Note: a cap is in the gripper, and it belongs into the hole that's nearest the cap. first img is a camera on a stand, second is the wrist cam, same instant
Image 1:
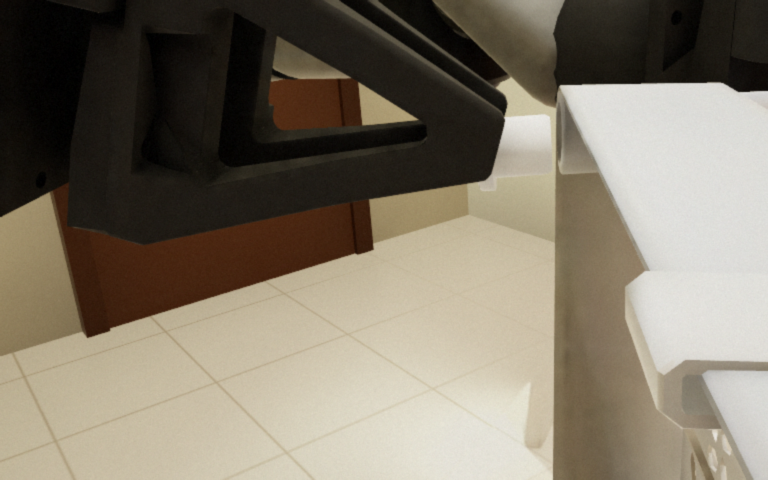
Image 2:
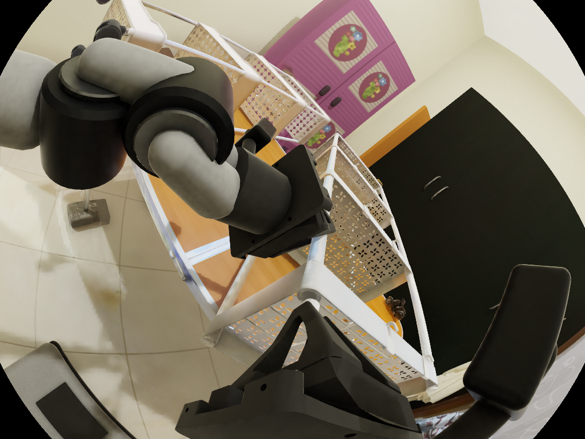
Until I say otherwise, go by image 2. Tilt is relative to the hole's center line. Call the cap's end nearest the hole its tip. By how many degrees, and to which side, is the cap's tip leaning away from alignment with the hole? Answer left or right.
3 degrees, right
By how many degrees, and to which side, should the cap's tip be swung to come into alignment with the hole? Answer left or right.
3 degrees, left
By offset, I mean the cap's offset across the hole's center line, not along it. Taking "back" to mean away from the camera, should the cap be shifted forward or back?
forward
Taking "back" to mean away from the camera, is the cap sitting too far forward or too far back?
too far back
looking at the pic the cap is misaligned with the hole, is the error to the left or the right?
to the right
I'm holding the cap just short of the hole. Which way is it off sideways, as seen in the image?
Right.
